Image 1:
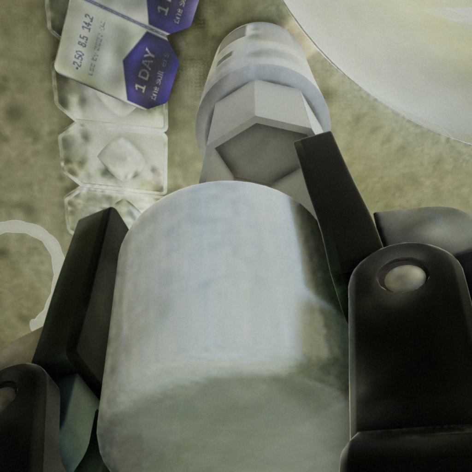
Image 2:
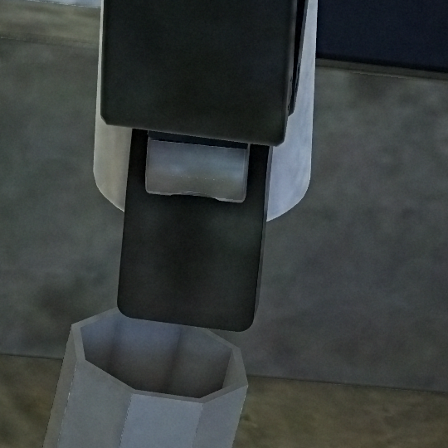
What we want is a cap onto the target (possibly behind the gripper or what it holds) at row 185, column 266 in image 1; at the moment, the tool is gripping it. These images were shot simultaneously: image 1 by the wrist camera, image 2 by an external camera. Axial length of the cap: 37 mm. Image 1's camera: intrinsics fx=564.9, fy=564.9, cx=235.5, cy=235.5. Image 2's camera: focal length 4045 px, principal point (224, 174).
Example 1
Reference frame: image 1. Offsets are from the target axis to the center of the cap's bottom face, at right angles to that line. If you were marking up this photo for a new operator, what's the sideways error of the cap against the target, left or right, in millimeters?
Left, 7.7 mm
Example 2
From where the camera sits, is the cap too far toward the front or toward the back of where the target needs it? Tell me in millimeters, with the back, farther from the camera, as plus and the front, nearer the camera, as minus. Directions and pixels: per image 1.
+2.8 mm
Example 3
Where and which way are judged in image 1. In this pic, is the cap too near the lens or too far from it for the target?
Too far
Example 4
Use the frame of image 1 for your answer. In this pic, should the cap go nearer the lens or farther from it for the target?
Nearer
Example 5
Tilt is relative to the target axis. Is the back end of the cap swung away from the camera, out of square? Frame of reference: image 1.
Yes
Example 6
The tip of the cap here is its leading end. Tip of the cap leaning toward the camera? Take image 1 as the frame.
Yes
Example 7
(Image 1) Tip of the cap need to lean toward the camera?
No
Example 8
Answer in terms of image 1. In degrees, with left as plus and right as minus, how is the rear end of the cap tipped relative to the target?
-4°
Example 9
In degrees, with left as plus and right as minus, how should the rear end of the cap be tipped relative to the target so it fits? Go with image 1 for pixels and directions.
+4°
